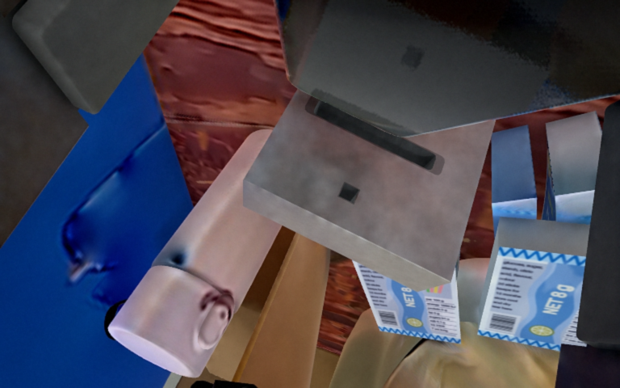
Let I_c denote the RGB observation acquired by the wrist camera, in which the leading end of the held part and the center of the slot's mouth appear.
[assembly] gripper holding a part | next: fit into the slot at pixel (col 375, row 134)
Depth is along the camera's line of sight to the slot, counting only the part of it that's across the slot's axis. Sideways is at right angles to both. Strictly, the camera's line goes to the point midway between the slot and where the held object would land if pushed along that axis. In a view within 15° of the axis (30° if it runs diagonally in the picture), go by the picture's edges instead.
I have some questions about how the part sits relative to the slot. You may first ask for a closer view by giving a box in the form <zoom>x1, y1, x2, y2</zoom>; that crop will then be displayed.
<zoom>220, 0, 510, 290</zoom>
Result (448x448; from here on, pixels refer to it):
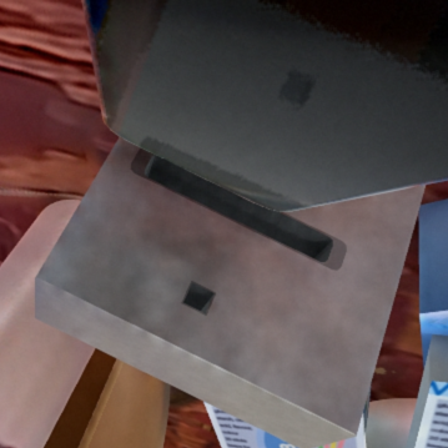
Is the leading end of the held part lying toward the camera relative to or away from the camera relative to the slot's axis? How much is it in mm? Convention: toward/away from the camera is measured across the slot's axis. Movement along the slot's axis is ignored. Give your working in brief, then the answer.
Leading end at [197, 161], slot at [239, 207]
Gap along the axis ≈ 9.0 mm
Pushed straight in, it lands at [190, 177]
Its miss has a component of 3.8 px away from the camera
Scale that way ≈ 2.46 px/mm
Offset = 3.8 / 2.46 = 1.5 mm
Answer: away, 1.5 mm
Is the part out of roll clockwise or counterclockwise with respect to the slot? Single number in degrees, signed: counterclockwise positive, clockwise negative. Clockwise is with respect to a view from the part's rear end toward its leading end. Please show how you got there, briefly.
Across its leading end, its midline runs from [121, 123] to [272, 198]
Matched to the slot, that would run from [122, 120] to [271, 201]
So it's rolled about 2° counterclockwise
Answer: 2
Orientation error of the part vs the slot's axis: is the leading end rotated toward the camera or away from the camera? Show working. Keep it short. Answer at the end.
Leading end at [197, 161]
50 mm back along its center line: [232, 119]
If it were straight, that would be at [252, 39]
The difference has a component of 64.3 px toward the camera
At about 3.13 px/mm, that's 64.3 / 3.13 = 20.5 mm
Its rear end leans asin(20.5 / 50) = 24° that way, so its leading end points away from the camera
Answer: away
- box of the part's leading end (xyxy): [115, 111, 278, 210]
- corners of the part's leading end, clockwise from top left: [126, 111], [278, 186], [267, 210], [115, 136]
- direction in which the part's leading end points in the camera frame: [-0.06, -0.05, 1.00]
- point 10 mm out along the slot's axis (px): [249, 191]
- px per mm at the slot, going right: 3.0
